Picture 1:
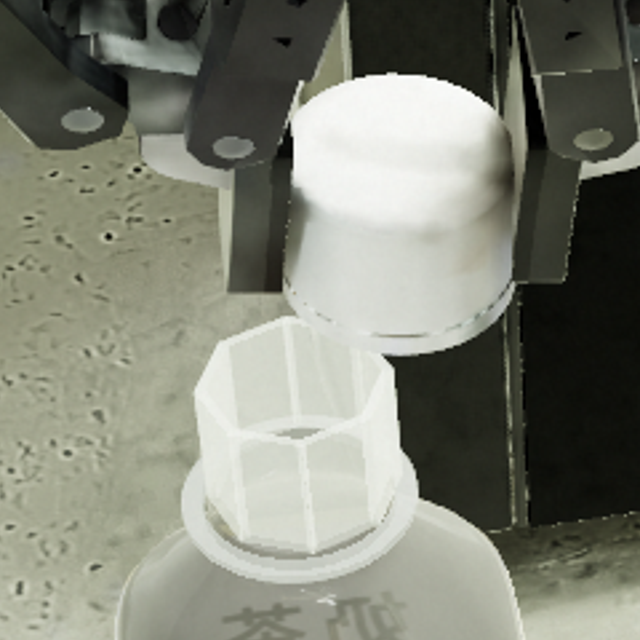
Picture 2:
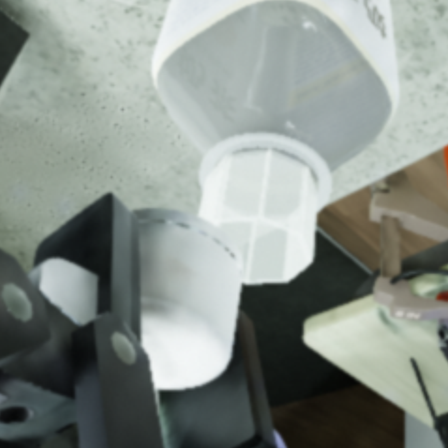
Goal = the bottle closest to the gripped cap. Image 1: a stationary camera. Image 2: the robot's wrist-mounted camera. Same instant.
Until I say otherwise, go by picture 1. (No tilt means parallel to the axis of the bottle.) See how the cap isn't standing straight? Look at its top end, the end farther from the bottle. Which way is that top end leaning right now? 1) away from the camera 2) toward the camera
2
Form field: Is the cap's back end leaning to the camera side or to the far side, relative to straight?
The back end leans 3° to the camera side.
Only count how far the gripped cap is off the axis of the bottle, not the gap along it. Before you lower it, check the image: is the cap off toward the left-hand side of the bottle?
No
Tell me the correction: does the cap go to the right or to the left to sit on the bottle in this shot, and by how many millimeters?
To the left, 15 millimeters
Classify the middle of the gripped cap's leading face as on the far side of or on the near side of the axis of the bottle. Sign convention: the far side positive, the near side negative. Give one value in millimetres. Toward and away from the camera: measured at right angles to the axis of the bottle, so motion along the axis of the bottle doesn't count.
9
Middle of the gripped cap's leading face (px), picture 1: [398, 274]
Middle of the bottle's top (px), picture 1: [294, 379]
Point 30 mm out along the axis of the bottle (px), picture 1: [277, 203]
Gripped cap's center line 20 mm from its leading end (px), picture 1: [397, 160]
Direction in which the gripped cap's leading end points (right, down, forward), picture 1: [-0.01, 0.72, 0.70]
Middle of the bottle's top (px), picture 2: [252, 252]
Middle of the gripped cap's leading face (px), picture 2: [168, 259]
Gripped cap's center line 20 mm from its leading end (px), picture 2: [148, 340]
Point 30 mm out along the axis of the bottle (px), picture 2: [234, 376]
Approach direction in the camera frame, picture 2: [0.15, -0.68, 0.72]
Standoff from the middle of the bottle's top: 9 mm
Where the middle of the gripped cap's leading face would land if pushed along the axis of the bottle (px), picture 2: [176, 226]
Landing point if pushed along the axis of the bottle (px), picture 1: [401, 324]
